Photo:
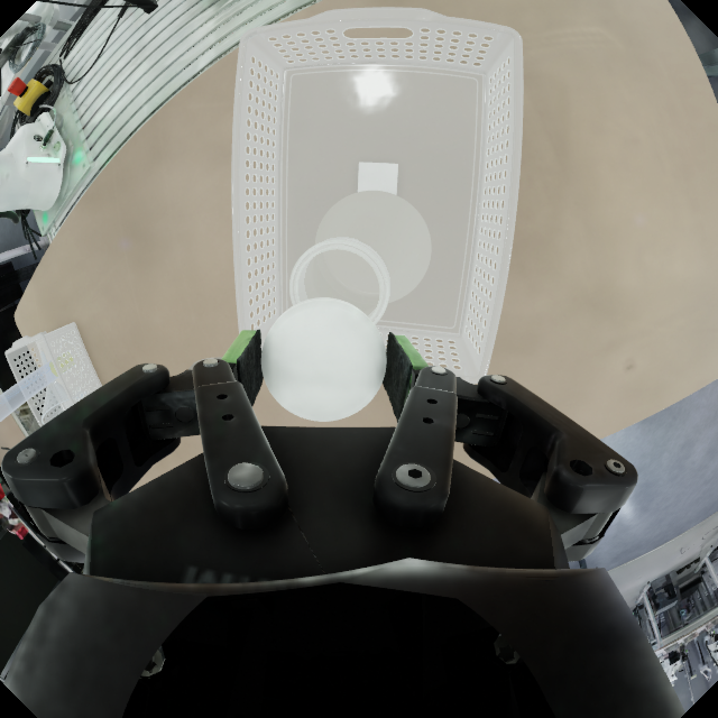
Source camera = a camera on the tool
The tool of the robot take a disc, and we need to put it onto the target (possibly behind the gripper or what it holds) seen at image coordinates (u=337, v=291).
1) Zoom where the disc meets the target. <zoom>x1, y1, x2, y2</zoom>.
<zoom>130, 190, 490, 550</zoom>
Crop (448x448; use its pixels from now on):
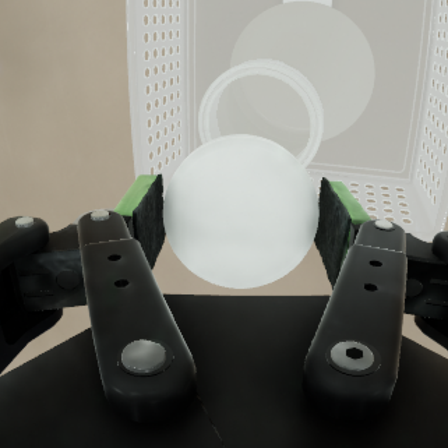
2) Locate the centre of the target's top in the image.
(257, 126)
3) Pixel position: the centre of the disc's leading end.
(240, 207)
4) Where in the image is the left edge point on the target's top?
(196, 125)
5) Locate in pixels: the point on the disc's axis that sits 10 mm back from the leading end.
(240, 215)
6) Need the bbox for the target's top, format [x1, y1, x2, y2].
[197, 62, 322, 185]
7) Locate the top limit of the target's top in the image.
(256, 62)
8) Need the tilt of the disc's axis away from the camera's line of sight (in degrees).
15 deg
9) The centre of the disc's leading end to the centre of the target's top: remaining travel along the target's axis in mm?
9.8 mm
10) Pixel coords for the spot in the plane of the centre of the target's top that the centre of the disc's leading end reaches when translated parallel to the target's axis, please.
(246, 196)
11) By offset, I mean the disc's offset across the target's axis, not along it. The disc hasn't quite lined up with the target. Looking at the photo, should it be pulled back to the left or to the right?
It should be pulled back to the right.
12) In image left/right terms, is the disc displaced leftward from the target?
Yes
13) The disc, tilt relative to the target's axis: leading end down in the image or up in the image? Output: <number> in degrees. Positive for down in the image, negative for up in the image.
11
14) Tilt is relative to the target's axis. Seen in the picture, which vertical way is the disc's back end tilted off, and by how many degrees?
Up, 11°
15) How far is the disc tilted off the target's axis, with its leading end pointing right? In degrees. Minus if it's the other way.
-14
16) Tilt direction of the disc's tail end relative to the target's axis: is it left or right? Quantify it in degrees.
Right, 14 deg
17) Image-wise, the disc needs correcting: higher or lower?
Higher
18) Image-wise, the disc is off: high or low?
Low
